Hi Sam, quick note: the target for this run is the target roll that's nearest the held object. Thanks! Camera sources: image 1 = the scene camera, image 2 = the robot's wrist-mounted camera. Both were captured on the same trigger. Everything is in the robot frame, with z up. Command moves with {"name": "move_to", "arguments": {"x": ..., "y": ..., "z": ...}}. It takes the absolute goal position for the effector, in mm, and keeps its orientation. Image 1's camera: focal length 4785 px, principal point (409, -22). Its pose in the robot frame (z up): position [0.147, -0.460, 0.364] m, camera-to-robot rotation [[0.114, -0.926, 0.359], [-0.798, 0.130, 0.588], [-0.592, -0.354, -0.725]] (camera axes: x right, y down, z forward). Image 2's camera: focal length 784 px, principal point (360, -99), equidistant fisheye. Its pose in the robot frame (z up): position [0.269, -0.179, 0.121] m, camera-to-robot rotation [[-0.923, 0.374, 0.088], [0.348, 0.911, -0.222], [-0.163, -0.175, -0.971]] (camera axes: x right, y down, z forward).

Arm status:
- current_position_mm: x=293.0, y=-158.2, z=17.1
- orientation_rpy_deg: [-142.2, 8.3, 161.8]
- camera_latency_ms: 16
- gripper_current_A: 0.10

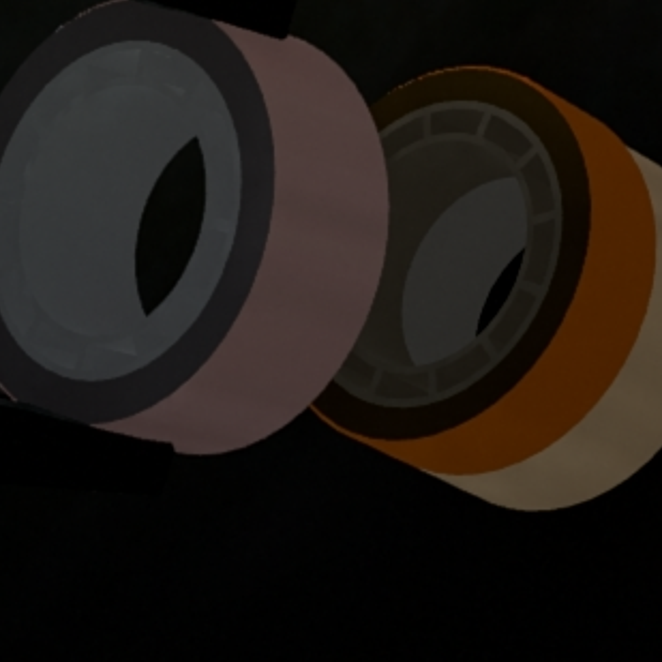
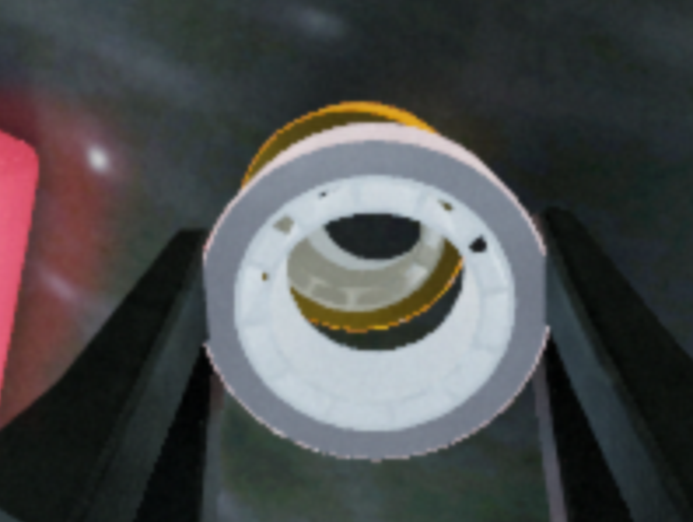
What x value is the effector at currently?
293.0 mm

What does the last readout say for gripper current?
0.10 A
